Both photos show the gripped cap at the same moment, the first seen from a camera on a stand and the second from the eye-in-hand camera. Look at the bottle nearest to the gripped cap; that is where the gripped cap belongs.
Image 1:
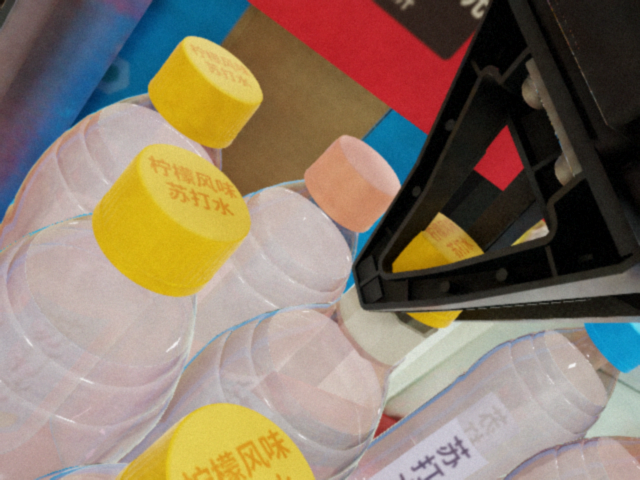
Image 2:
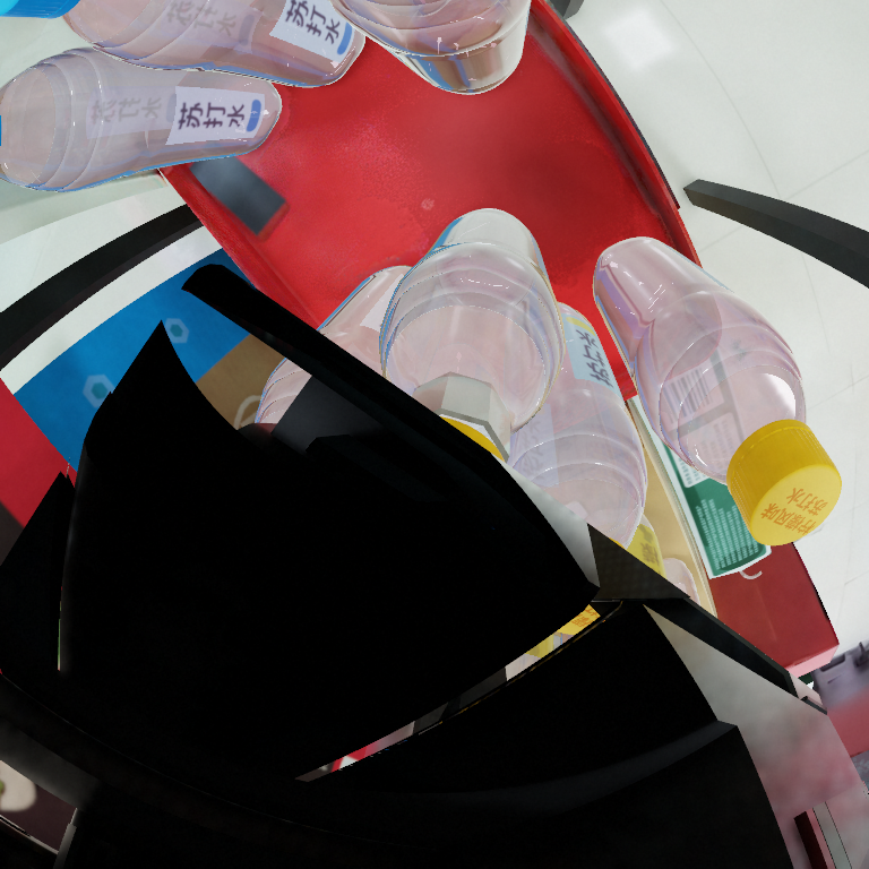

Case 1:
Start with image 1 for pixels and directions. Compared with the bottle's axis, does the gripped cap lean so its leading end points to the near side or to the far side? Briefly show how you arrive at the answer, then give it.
If it were straight, the gripped cap would be seen about 66° from end-on
It's seen about 68° from end-on
Its rear end leans 68 - 66 = 2° to the far side, so its leading end points to the near side
Answer: Near side
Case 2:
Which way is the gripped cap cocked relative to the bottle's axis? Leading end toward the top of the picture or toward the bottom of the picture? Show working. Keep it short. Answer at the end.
Leading end at (408, 286)
10 mm back along its center line: (431, 261)
If it were straight, that would be at (433, 264)
The difference has a component of 3.7 px toward the top of the picture
At about 3.65 px/mm, that's 3.7 / 3.65 = 1.0 mm
Its rear end leans asin(1.0 / 10) = 6° that way, so its leading end points toward the bottom of the picture
Answer: Down
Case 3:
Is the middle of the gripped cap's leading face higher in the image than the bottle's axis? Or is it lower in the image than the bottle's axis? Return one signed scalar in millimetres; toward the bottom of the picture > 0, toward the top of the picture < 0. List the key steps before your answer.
Leading end at (408, 286), bottle at (405, 300)
Gap along the axis ≈ 2.3 mm
Pushed straight on, it lands at (402, 291)
Its miss has a component of 8.4 px toward the top of the picture
Scale that way ≈ 3.57 px/mm
Offset = 8.4 / 3.57 = 2.4 mm
Answer: -2.4
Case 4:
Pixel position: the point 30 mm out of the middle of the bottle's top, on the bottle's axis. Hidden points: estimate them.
(484, 231)
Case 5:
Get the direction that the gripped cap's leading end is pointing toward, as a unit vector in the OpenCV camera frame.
[-0.58, 0.71, 0.40]
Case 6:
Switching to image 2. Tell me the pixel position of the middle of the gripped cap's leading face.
(435, 471)
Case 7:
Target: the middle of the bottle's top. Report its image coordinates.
(449, 458)
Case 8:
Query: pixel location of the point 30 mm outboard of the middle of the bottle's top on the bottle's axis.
(427, 569)
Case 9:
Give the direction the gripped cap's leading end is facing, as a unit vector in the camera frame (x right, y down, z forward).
[0.20, -0.66, 0.73]
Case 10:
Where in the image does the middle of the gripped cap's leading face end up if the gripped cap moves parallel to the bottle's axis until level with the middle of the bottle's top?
(436, 464)
